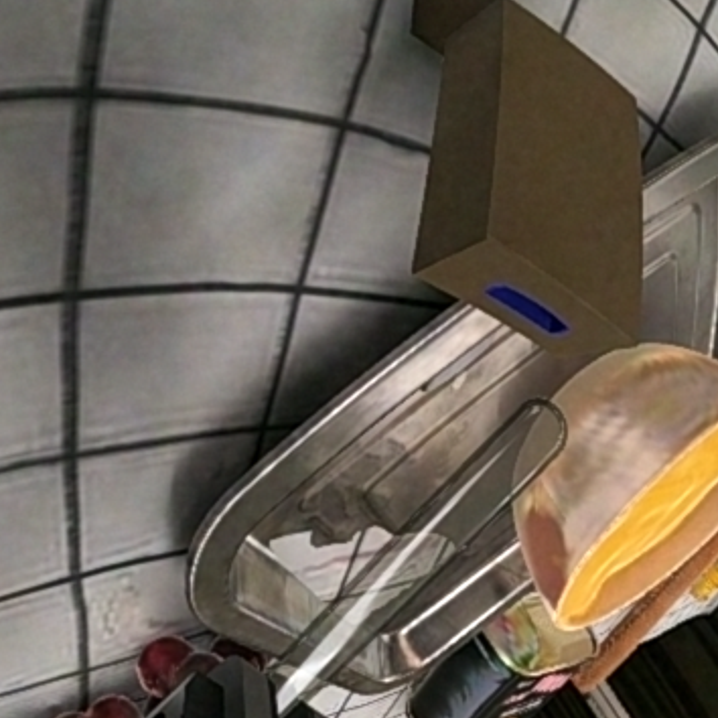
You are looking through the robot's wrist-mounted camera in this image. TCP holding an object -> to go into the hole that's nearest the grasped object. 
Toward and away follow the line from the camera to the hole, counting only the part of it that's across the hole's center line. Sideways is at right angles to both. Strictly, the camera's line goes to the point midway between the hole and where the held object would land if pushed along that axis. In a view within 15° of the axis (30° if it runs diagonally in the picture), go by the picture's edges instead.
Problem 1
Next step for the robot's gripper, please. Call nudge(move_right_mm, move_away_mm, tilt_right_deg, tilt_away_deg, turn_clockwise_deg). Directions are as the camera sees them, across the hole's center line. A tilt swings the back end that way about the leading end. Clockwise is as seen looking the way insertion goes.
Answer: nudge(-6.3, -4.9, 32, 1, 0)
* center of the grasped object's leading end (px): (561, 410)
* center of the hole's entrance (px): (530, 310)
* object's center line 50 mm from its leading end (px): (330, 643)
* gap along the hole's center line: 13 mm
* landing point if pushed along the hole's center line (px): (570, 333)
